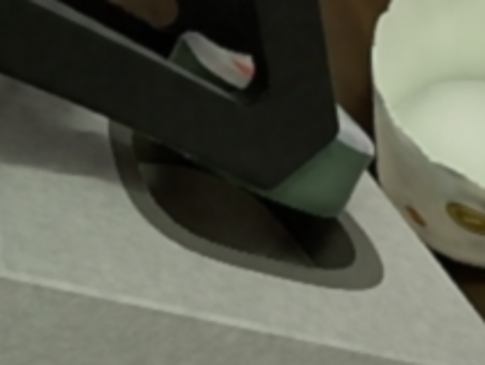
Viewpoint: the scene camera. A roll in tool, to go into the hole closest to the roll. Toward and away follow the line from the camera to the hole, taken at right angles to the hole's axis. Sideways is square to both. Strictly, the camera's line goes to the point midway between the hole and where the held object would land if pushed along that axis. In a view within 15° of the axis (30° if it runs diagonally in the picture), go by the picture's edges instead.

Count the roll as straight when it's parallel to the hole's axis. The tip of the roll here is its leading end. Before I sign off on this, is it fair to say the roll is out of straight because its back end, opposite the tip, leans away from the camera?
Yes

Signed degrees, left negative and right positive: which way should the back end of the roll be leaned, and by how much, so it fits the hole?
-2°

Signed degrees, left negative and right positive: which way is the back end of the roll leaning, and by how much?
+2°

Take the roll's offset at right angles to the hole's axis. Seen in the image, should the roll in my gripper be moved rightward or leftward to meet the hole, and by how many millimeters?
Rightward, 2.6 mm

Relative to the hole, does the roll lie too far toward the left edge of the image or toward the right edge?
It lies too far toward the left edge.

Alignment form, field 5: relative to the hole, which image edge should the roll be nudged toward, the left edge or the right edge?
Right edge

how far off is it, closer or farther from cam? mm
farther, 3.2 mm
